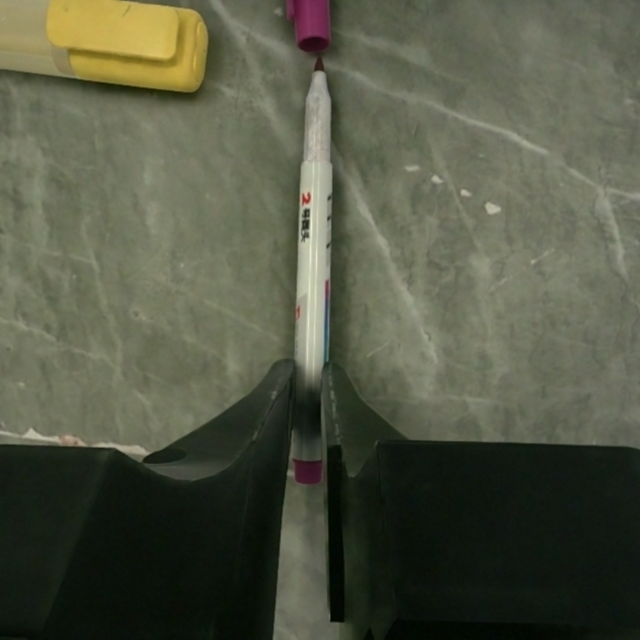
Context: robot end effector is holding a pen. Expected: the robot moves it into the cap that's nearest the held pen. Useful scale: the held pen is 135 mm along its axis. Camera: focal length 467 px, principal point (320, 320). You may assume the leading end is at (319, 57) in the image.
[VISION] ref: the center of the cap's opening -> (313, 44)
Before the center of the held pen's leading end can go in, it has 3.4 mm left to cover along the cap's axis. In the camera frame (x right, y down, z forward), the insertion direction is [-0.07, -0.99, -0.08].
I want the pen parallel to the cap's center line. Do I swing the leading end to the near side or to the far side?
near side

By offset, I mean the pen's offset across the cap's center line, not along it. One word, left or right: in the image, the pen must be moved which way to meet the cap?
left

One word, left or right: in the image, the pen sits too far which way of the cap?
right

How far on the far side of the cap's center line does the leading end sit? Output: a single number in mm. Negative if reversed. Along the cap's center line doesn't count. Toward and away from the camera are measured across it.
1.7

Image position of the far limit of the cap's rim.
(314, 51)

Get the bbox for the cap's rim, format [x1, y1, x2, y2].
[299, 36, 328, 51]

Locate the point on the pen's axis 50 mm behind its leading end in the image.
(315, 211)

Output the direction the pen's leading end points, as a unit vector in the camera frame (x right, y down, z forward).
[0.03, -1.00, 0.03]

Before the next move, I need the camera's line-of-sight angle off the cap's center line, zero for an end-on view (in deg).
64 degrees

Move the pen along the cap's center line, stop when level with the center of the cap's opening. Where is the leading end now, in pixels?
(318, 46)
